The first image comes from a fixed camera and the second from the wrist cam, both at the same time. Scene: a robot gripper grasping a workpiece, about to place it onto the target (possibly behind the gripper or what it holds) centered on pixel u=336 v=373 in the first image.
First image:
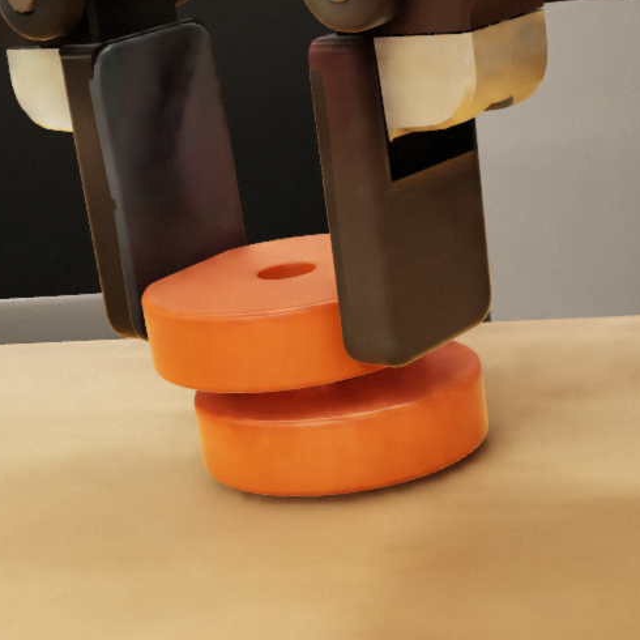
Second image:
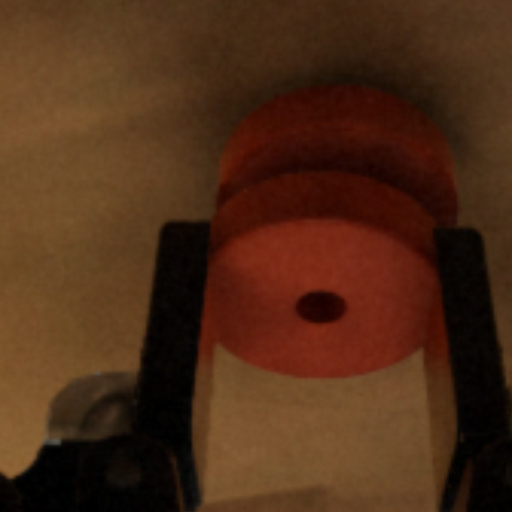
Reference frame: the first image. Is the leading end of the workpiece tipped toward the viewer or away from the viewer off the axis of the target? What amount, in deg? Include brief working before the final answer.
If it were straight, the workpiece would be seen about 75° from end-on
It's seen about 74° from end-on
Its rear end leans 75 - 74 = 1° toward the viewer, so its leading end points away from the viewer
Final answer: away, 1°
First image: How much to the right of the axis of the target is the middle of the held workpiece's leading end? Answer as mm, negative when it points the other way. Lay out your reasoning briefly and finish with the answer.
Leading end at (300, 348), target at (336, 373)
Gap along the axis ≈ 4.4 mm
Pushed straight on, it lands at (305, 381)
Its miss has a component of 32.1 px to the left
Scale that way ≈ 7.88 px/mm
Offset = 32.1 / 7.88 = 4.1 mm
Final answer: -4.1
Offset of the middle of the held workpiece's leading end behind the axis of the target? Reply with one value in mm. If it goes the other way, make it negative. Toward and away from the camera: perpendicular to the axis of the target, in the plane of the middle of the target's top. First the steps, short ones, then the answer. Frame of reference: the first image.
The first image: leading end at (300, 348), target at (336, 373)
The second image: leading end at (321, 255), target at (337, 217)
Let g be the gap along the axis, d the offset away from the first image's camera, and s the offset to the right in the first image
s ≈ -4.1 mm
In the first image it looks 3.8 mm out along the axis: 0.96 g + 0.28 d = 3.8
In the second image it looks 5.7 mm out along the axis: 0.71 g - 0.56 d - 0.43 s = 5.7
Solving: g = 4.4 mm, d = -1.5 mm
Final answer: -1.5
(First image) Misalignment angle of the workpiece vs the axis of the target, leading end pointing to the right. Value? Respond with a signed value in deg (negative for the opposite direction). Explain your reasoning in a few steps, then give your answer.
Leading end at (300, 348)
10 mm back along its center line: (288, 271)
If it were straight, that would be at (288, 270)
The difference has a component of 1.0 px to the left
At about 8.08 px/mm, that's 1.0 / 8.08 = 0.1 mm
Its rear end leans asin(0.1 / 10) = 1° that way, so its leading end points to the right
Final answer: +1
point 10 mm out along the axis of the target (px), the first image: (325, 297)
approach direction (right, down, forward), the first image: [0.13, 0.93, 0.33]
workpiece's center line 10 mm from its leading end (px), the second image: (321, 306)
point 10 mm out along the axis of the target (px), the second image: (337, 266)
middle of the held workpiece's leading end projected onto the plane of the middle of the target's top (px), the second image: (322, 234)
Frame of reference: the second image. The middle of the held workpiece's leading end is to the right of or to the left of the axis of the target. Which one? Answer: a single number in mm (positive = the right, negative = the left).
-2.3
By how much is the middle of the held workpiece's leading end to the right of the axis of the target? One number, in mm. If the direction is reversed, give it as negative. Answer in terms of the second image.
-2.3
